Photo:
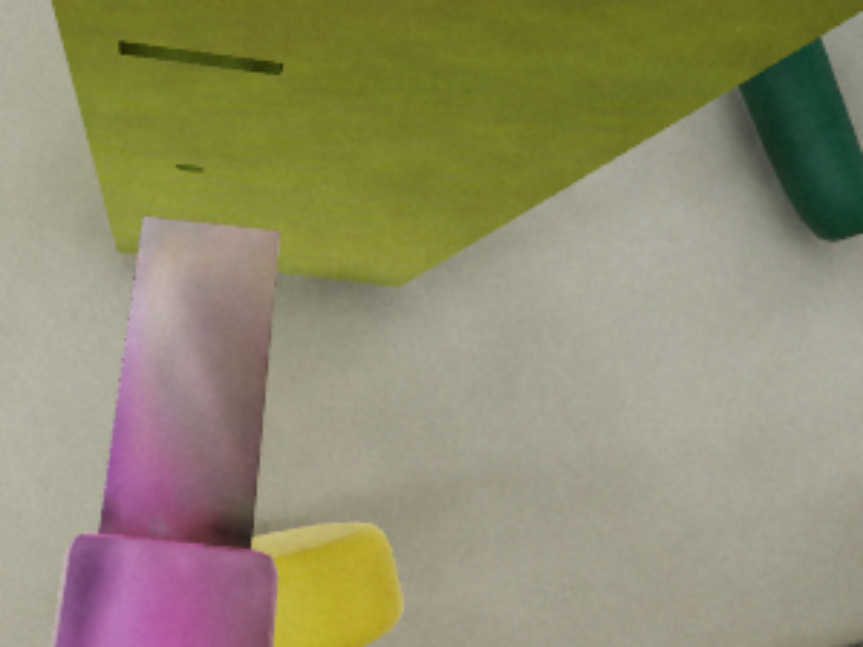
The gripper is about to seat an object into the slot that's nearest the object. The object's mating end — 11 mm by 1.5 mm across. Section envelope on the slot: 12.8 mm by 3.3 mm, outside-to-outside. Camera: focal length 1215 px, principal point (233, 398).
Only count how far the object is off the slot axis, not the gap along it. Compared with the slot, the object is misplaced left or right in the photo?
Right

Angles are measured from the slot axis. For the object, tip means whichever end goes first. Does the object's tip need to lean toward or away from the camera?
It needs to lean toward the camera.

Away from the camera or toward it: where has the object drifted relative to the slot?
Away from it

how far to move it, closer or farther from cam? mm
closer, 2.8 mm
